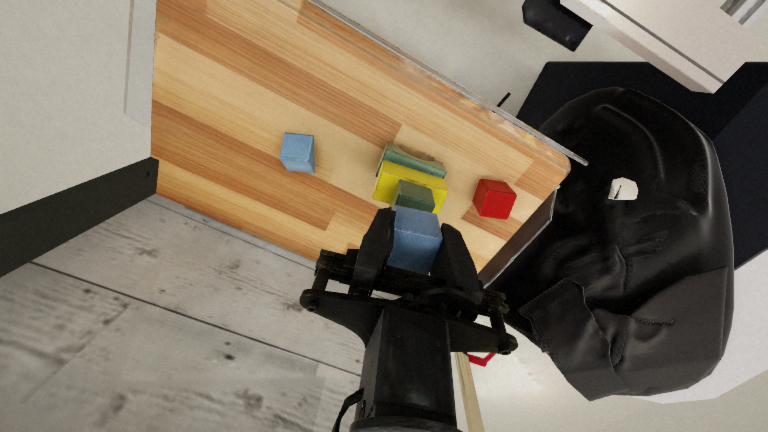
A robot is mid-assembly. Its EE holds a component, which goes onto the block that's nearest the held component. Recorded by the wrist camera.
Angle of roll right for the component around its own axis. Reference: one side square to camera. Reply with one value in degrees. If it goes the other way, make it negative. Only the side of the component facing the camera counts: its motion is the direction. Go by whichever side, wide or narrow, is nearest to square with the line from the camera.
+17.6
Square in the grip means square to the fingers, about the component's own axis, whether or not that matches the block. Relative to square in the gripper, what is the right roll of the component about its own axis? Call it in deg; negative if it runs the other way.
-2.5
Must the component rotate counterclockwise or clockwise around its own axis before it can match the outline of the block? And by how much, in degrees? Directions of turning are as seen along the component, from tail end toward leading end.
clockwise, 5.1 deg
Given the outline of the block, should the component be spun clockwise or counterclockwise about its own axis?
clockwise
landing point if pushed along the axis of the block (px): (409, 210)
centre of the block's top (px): (410, 215)
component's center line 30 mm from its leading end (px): (412, 253)
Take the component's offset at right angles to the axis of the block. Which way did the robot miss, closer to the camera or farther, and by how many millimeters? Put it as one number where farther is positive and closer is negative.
-4.2 mm
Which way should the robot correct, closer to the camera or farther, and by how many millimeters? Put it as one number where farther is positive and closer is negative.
+4.2 mm
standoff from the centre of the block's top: 23.3 mm
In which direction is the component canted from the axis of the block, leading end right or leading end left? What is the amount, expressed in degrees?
right, 0.2 deg
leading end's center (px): (410, 226)
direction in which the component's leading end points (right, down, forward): [0.06, -0.48, 0.88]
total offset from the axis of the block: 4.3 mm
